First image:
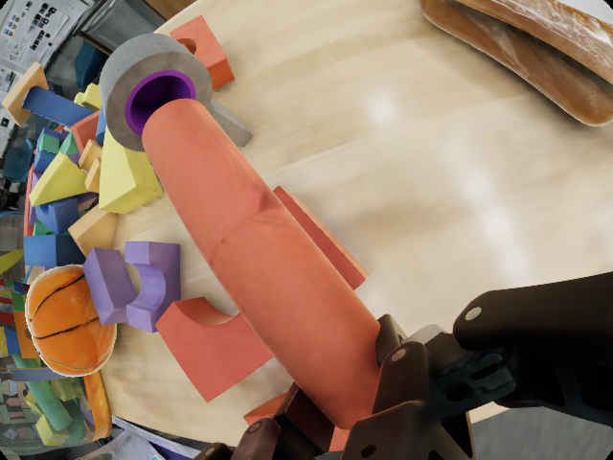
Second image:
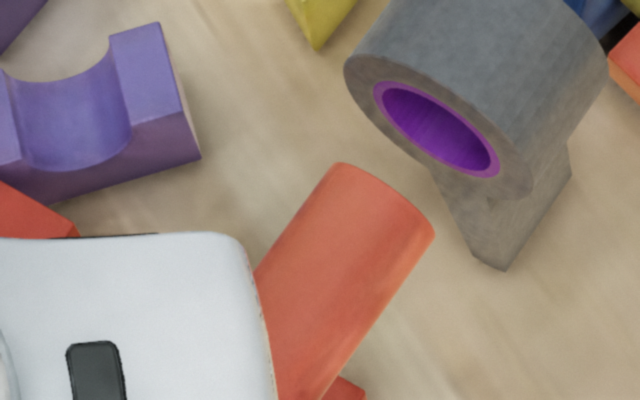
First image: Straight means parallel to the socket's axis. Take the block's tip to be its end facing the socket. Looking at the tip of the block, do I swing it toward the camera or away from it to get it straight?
Away

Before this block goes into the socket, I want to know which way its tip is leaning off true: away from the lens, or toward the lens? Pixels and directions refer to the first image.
Toward the lens
